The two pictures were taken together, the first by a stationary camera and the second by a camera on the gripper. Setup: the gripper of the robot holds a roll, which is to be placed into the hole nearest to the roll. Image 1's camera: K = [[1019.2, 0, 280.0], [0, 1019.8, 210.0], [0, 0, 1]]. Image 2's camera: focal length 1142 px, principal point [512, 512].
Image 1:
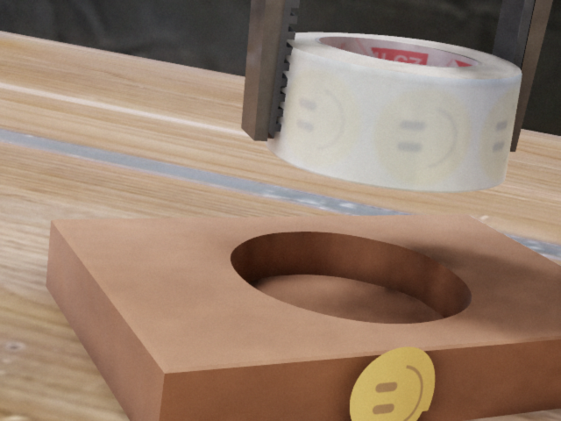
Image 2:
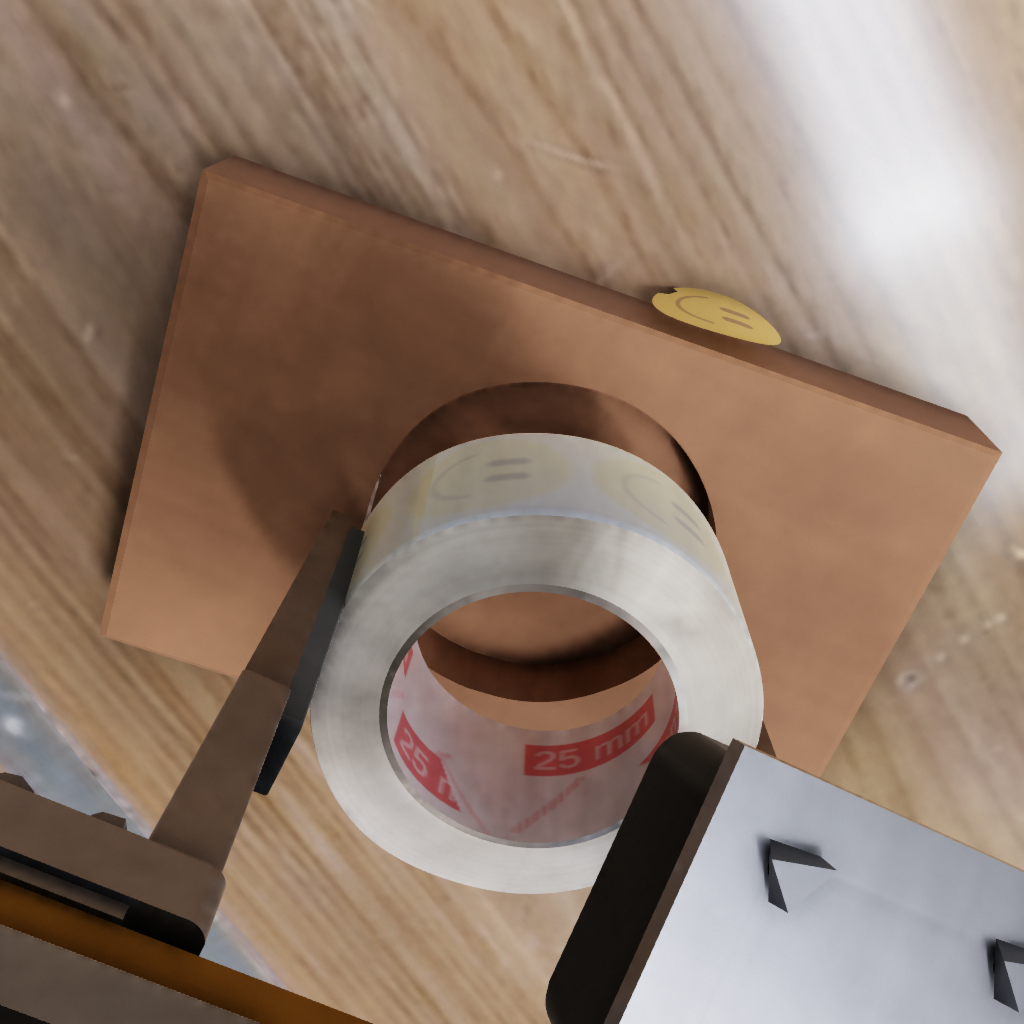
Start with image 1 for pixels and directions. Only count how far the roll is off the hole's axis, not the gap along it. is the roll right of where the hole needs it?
yes

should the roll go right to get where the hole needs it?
no

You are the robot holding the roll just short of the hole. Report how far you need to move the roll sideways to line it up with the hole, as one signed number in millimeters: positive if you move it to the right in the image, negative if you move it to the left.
-3.7 mm

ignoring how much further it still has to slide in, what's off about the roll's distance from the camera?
it's too close

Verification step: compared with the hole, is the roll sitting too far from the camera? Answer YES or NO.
NO

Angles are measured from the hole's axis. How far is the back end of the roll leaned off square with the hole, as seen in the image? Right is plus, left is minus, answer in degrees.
-1.6°
